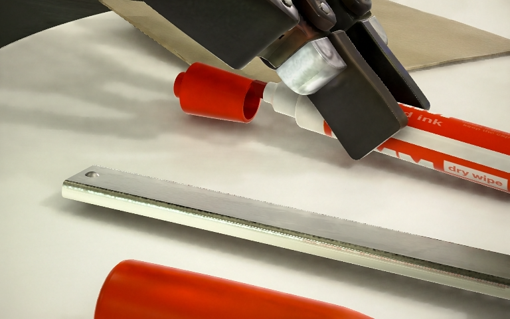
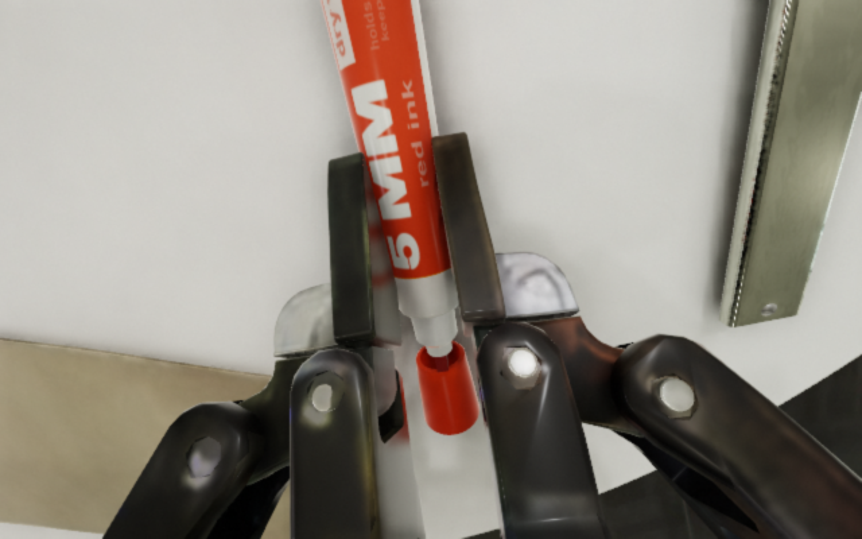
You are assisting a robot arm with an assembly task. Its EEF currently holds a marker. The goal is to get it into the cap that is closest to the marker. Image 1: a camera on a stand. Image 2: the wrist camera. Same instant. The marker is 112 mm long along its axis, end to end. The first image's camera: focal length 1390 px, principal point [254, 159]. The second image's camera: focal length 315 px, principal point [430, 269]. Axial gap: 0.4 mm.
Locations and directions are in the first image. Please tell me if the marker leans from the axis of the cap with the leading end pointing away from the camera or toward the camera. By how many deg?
toward, 1 degree
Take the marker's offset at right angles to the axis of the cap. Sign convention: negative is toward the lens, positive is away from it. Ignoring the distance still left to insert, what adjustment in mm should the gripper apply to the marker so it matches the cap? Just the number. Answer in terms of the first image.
2.7
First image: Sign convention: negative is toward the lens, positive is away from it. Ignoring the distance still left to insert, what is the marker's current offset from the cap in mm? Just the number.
-2.7
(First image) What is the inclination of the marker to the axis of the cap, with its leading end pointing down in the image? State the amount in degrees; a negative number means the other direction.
-3
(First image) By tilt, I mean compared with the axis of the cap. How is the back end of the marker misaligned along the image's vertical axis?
Tilted down
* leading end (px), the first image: [253, 84]
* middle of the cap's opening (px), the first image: [251, 101]
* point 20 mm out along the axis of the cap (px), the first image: [304, 114]
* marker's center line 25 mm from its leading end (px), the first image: [319, 104]
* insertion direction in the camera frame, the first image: [-0.88, -0.23, 0.41]
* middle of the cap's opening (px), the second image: [440, 354]
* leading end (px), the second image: [443, 368]
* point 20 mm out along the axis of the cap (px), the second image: [427, 296]
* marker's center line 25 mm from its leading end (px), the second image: [426, 287]
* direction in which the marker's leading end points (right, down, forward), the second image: [0.18, 0.92, 0.36]
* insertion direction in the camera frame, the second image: [0.18, 0.90, 0.41]
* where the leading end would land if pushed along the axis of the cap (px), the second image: [443, 369]
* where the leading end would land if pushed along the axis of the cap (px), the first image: [252, 84]
